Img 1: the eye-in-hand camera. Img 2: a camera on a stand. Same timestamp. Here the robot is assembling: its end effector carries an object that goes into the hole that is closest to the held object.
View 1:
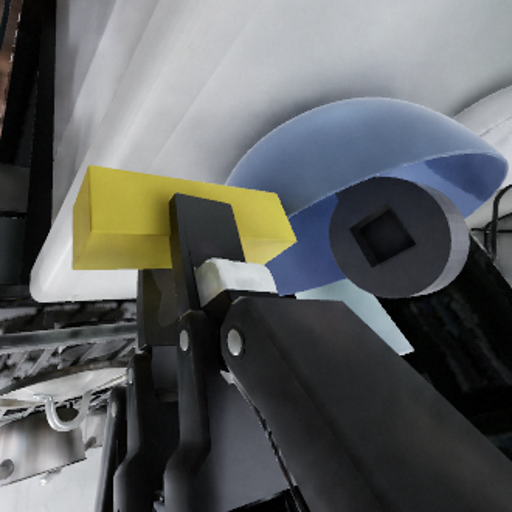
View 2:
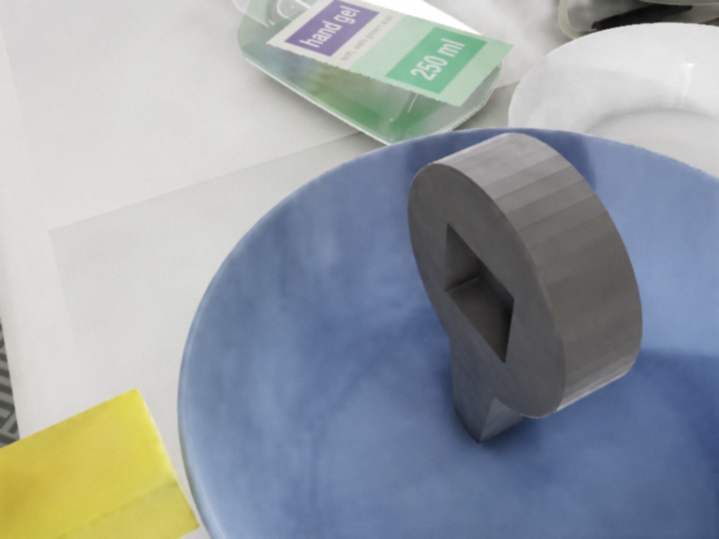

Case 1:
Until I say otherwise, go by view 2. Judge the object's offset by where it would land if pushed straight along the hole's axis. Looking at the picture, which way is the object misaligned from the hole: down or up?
Down
